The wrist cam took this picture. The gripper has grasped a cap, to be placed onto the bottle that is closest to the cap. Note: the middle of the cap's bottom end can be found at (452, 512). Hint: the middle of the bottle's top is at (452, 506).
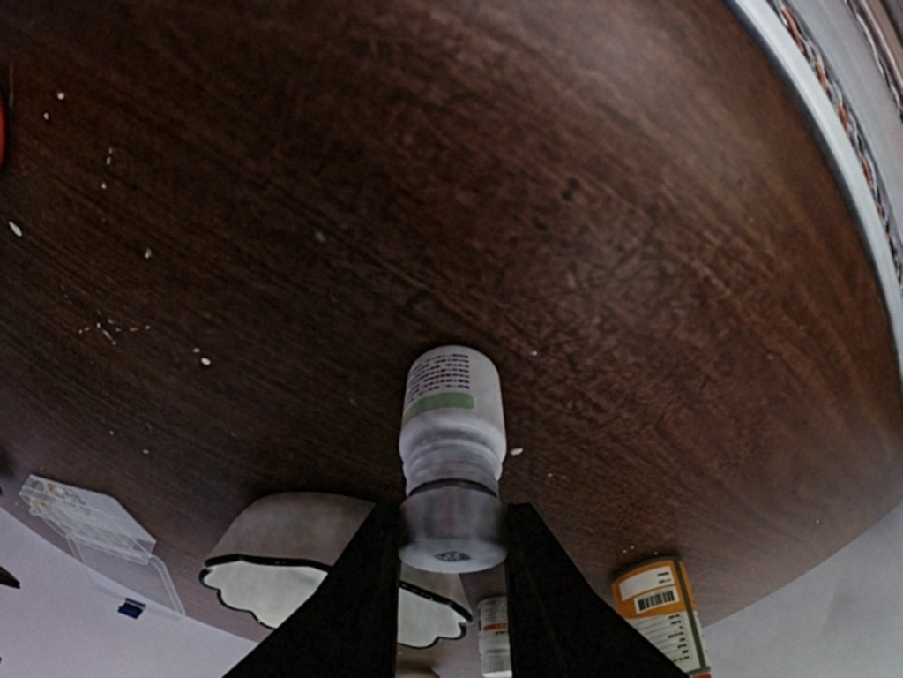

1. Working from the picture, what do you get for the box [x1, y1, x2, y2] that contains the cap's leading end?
[399, 487, 506, 532]
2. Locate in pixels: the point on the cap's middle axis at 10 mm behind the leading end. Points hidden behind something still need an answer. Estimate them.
(452, 550)
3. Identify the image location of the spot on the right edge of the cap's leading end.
(505, 511)
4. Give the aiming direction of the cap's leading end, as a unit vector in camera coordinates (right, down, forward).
[0.00, -0.65, 0.76]
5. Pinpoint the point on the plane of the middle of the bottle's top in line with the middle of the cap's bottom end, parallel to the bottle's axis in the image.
(452, 505)
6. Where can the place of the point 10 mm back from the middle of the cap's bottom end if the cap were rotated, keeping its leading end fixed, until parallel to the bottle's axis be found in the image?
(452, 549)
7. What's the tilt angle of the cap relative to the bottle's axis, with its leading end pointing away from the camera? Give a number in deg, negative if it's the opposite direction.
-4.9
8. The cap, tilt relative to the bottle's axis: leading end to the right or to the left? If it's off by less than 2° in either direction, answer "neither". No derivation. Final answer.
neither
